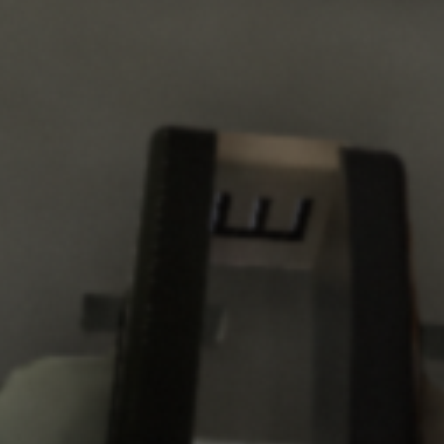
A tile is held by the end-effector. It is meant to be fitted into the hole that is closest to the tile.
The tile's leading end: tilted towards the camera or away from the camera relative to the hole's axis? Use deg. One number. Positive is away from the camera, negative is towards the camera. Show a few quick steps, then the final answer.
If it were straight, the tile would be seen about 29° from end-on
It's seen about 36° from end-on
Its back end leans 36 - 29 = 7° away from the camera, so its leading end points towards the camera
=> -7

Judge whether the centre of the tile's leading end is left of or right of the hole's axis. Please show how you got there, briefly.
Leading end at (248, 252), hole at (153, 317)
Gap along the axis ≈ 24.2 mm
Pushed straight in, it lands at (224, 337)
Its miss has a component of 73.2 px right
Scale that way ≈ 7.31 px/mm
Offset = 73.2 / 7.31 = 10.0 mm
=> right

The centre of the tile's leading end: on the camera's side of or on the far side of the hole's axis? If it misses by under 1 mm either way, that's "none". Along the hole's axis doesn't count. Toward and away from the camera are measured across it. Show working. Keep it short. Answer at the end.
Leading end at (248, 252), hole at (153, 317)
Gap along the axis ≈ 24.2 mm
Pushed straight in, it lands at (224, 337)
Its miss has a component of 2.8 px towards the camera
Scale that way ≈ 6.98 px/mm
Offset = 2.8 / 6.98 = 0.4 mm
=> none
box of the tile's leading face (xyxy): [169, 231, 326, 273]
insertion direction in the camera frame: [-0.16, 0.67, 0.72]
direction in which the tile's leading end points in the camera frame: [-0.15, 0.77, 0.62]
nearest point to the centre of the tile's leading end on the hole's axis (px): (169, 230)
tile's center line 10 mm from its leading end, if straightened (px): (260, 211)
